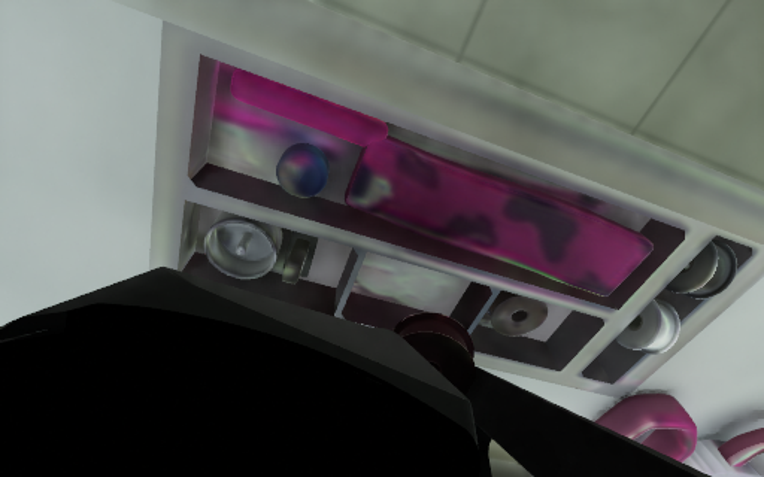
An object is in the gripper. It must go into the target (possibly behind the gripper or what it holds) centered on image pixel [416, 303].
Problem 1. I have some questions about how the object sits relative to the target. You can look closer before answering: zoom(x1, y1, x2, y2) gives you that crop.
zoom(240, 40, 640, 440)
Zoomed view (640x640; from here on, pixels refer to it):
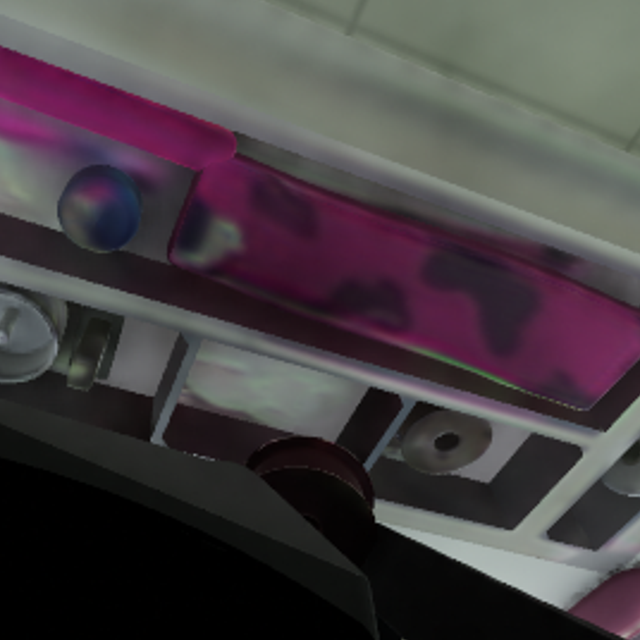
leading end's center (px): (304, 494)
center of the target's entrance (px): (281, 422)
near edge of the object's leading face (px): (298, 435)
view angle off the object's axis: 37°
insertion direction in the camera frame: [-0.03, -0.54, 0.84]
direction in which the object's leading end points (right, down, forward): [0.17, -0.35, 0.92]
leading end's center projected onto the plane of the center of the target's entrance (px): (282, 370)

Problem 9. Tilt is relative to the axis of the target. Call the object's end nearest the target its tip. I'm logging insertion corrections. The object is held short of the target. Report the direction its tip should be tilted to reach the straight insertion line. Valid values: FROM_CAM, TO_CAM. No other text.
TO_CAM

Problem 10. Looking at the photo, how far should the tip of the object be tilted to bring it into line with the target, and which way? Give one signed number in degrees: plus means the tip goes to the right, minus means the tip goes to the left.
-9°

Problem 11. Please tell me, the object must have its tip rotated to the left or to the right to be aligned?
To the left.

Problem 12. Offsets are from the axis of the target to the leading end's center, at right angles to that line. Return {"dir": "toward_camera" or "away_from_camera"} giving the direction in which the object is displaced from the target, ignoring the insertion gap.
{"dir": "toward_camera"}

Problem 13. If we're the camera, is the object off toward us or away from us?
toward us
